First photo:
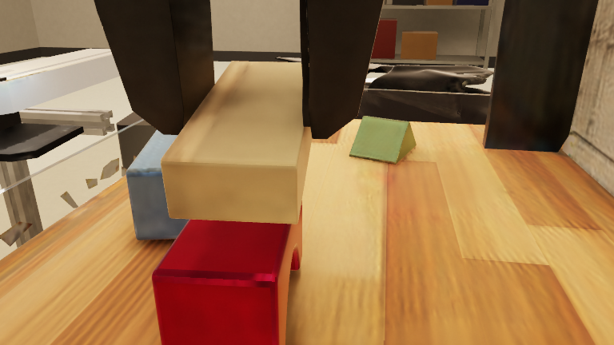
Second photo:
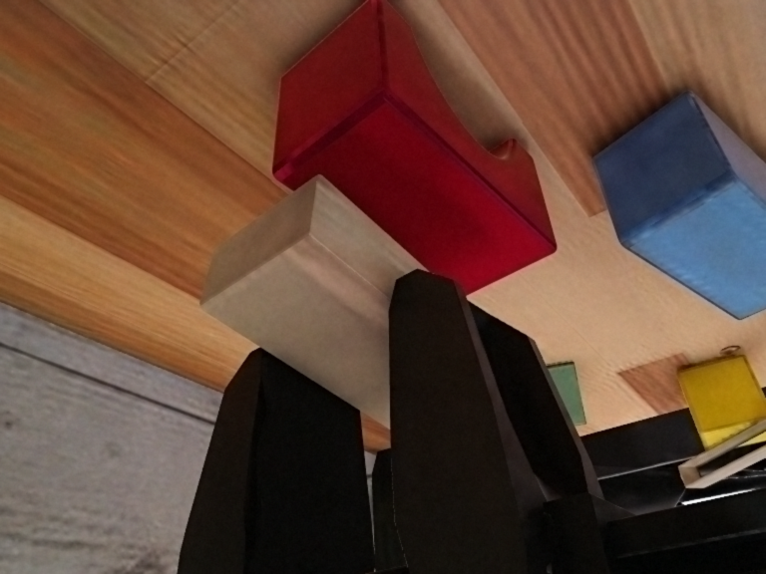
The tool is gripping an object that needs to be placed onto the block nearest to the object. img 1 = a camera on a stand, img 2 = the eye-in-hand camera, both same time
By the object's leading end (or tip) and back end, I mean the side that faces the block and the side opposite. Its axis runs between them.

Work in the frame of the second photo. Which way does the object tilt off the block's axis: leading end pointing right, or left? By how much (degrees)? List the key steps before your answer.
Leading end at (386, 309)
10 mm back along its center line: (382, 353)
If it were straight, that would be at (389, 357)
The difference has a component of 6.1 px left
At about 5.75 px/mm, that's 6.1 / 5.75 = 1.1 mm
Its back end leans asin(1.1 / 10) = 6° that way, so its leading end points right
Final answer: 6 degrees right

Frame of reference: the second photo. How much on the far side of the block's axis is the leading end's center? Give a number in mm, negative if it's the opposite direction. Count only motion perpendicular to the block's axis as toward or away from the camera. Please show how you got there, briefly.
The second photo: leading end at (386, 309), block at (428, 219)
The first photo: leading end at (259, 149), block at (241, 214)
Let g be the gap along the axis, d the offset away from the second photo's camera, and s the offset to the right in the second photo
s ≈ -9.7 mm
In the second photo it looks 15.3 mm out along the axis: 0.76 g + 0.65 d + 0.03 s = 15.3
In the first photo it looks 5.4 mm across the axis (right is positive): 0.77 d - 0.64 s = 5.4
Solving: g = 21.4 mm, d = -1.0 mm
Final answer: -1.0

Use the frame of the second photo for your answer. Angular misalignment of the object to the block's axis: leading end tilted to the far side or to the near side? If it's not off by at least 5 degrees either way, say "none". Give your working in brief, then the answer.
If it were straight, the object would be seen about 57° from end-on
It's seen about 50° from end-on
Its back end leans 57 - 50 = 7° to the near side, so its leading end points to the far side
Final answer: far side

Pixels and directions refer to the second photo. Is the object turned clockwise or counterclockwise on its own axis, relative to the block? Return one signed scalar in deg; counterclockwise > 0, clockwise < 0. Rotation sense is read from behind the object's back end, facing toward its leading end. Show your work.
Across its leading end, its midline runs from (337, 334) to (441, 281)
Matched to the block, that would run from (337, 334) to (441, 281)
So it's rolled about 0°
Final answer: 0

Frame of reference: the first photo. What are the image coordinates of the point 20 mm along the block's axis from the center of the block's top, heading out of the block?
(237, 147)

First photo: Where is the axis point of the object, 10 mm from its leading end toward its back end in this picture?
(256, 112)

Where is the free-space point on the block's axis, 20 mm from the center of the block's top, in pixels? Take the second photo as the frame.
(438, 300)

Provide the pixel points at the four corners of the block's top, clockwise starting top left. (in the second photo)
(267, 179), (385, 88), (562, 253), (456, 304)

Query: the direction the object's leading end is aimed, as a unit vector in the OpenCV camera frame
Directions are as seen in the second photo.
[0.07, -0.74, 0.67]

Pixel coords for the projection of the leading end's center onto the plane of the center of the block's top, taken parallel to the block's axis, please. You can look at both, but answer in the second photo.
(381, 220)

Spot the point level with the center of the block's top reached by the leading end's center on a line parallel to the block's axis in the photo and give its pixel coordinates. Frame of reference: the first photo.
(262, 227)
